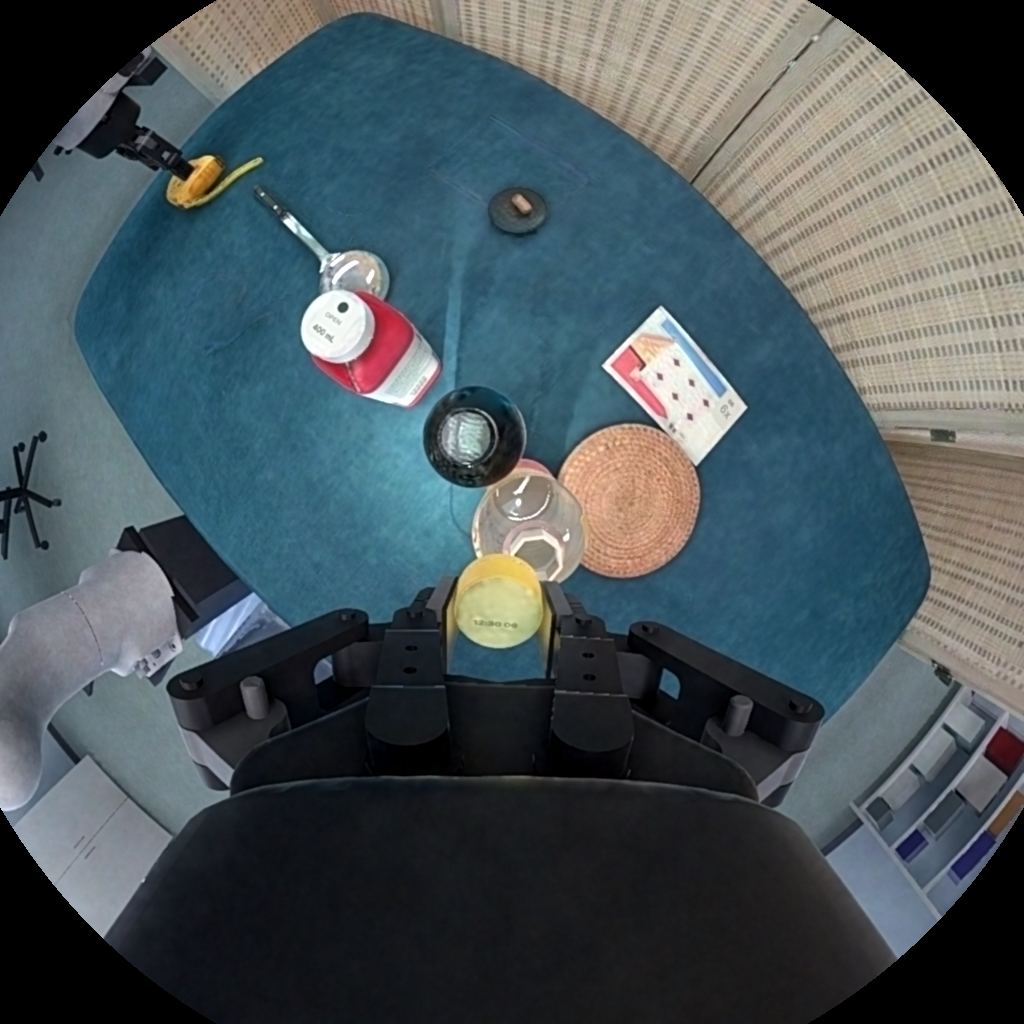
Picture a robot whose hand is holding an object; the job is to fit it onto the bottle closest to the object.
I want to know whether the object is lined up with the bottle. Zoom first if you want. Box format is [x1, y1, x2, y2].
[390, 460, 580, 650]
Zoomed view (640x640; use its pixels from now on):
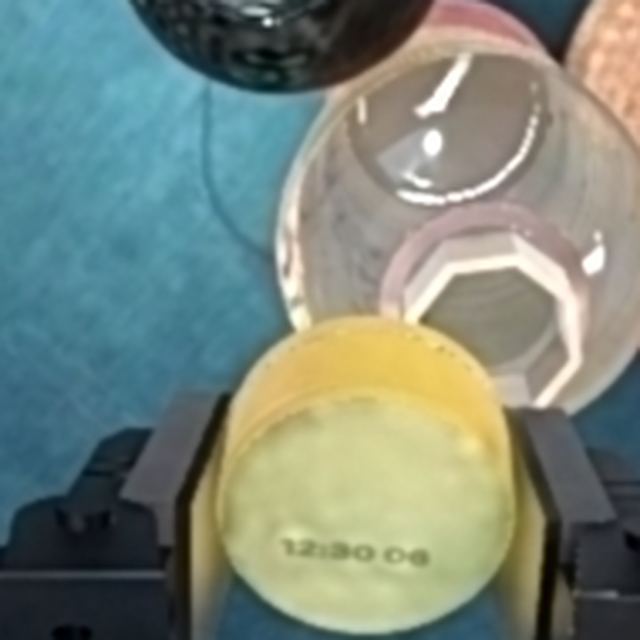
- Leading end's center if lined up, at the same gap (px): (516, 441)

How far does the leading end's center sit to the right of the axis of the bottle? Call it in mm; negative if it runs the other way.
-16

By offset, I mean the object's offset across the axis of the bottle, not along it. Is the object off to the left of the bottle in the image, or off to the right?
It's off to the left.
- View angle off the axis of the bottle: 18°
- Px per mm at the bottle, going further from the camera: 7.0

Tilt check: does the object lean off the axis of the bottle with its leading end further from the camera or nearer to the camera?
Nearer

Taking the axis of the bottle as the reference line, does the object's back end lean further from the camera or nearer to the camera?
Further
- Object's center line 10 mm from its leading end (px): (367, 485)
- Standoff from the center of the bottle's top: 36 mm
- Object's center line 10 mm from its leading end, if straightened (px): (366, 470)
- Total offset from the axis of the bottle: 16 mm
